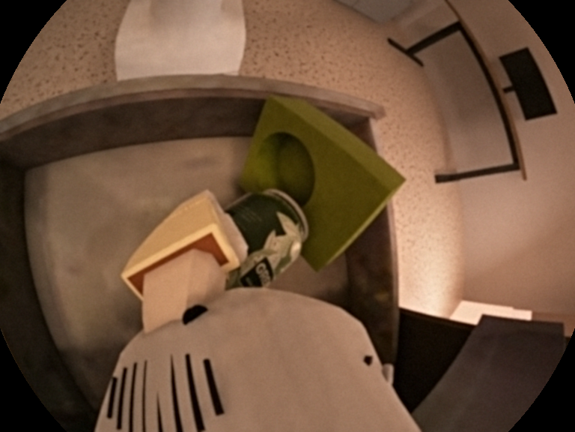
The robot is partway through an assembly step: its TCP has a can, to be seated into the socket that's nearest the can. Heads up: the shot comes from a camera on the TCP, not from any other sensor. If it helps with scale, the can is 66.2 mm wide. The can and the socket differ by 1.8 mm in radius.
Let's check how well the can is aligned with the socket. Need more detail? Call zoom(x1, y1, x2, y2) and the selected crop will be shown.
zoom(150, 30, 440, 320)
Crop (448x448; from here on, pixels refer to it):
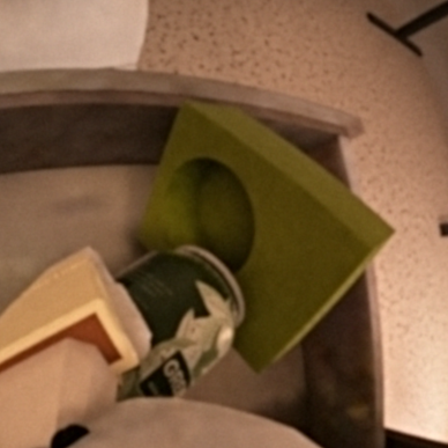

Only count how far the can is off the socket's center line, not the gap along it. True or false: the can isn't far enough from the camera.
False

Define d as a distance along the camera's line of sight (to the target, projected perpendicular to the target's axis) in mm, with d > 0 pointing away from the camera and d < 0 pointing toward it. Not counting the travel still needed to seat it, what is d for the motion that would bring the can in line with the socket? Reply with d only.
-7.8

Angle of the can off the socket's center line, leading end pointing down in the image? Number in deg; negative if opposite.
-13

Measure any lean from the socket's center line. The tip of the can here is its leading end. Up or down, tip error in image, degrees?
Up 13°

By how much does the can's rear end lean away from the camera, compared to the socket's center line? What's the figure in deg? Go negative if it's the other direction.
+6
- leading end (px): [205, 288]
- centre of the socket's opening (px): [203, 220]
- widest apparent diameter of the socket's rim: 125 px
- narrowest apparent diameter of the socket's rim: 89 px
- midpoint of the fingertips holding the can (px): [124, 336]
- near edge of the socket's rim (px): [250, 199]
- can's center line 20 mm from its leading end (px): [180, 308]
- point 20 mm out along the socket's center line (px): [176, 226]
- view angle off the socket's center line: 46 degrees
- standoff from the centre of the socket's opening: 8.1 mm
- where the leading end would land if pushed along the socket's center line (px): [215, 284]
